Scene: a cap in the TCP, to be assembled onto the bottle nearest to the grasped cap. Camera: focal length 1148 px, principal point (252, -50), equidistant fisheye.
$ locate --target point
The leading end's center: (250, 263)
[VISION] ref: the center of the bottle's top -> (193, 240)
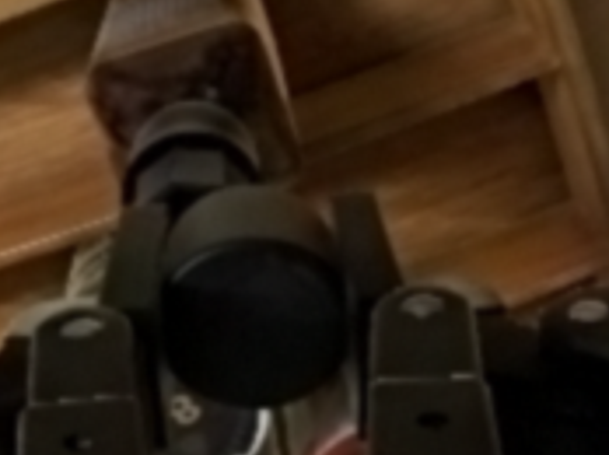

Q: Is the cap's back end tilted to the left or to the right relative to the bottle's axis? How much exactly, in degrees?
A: 1 degree left

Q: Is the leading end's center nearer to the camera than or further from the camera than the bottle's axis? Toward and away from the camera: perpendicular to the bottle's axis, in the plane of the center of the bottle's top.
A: nearer

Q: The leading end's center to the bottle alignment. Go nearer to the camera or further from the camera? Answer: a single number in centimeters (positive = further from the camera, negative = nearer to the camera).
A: 0.38
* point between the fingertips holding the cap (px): (251, 256)
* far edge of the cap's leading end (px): (253, 338)
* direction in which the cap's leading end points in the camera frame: [-0.03, -0.18, 0.98]
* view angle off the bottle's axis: 25 degrees
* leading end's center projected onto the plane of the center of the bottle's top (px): (246, 217)
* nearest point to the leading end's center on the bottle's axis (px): (192, 288)
